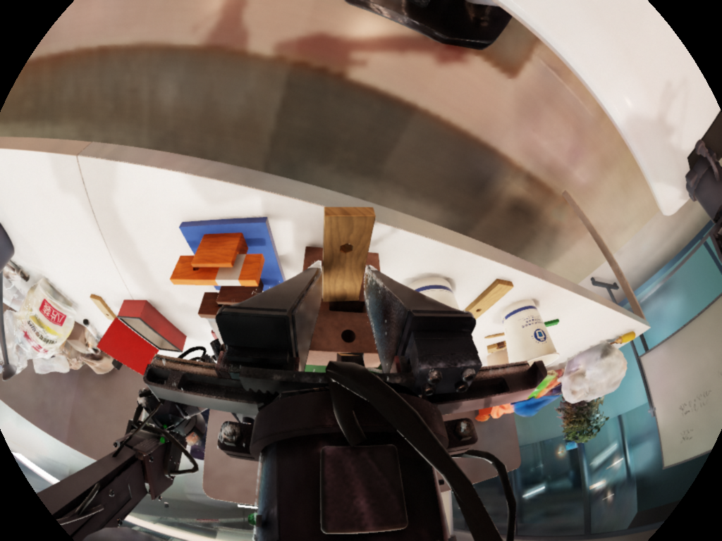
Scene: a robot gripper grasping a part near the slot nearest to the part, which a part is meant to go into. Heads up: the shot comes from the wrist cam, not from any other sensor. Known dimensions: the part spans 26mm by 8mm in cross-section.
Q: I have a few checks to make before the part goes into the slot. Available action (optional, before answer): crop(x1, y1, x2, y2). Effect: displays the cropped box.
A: crop(290, 200, 430, 340)
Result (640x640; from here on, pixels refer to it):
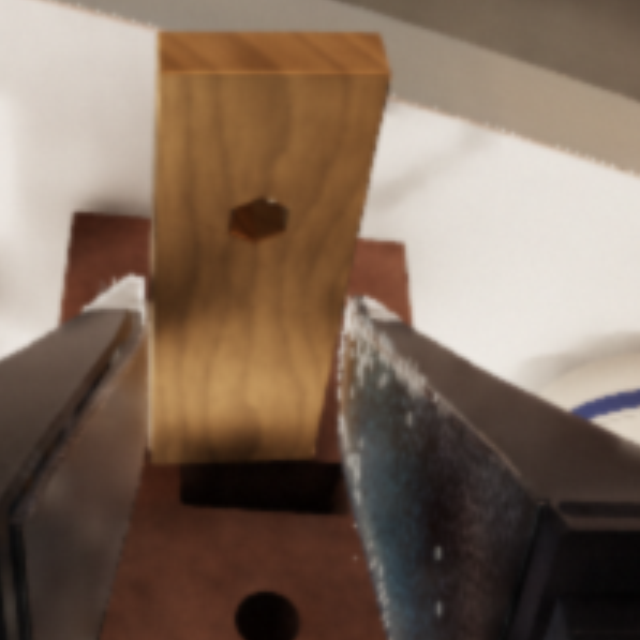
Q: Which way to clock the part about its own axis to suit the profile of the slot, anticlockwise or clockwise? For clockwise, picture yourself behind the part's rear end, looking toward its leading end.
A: Clockwise
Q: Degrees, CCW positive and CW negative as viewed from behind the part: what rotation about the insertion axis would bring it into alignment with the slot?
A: -5°
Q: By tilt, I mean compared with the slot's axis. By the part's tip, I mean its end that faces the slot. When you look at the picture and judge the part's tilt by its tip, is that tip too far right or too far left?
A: The tip is too far right.
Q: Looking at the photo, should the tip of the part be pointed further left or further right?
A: It should be pointed further left.
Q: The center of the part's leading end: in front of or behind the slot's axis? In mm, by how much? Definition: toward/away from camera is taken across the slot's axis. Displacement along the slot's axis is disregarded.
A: Behind, 0.8 mm
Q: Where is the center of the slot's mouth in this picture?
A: (266, 484)
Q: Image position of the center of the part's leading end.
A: (230, 442)
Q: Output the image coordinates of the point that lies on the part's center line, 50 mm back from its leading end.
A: (253, 231)
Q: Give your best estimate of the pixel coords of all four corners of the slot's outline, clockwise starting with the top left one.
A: (181, 451), (348, 463), (351, 516), (179, 505)
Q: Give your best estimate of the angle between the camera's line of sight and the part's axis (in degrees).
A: 33°
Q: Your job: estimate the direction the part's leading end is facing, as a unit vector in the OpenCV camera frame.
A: [-0.12, 0.62, 0.78]
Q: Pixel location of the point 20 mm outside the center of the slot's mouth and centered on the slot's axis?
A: (284, 418)
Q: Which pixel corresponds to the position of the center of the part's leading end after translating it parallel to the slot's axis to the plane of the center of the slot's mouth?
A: (224, 469)
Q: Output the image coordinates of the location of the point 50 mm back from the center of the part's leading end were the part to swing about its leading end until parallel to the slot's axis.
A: (278, 235)
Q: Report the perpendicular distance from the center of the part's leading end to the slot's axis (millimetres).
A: 7.4 mm
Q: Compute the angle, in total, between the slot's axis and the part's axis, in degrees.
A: 4°
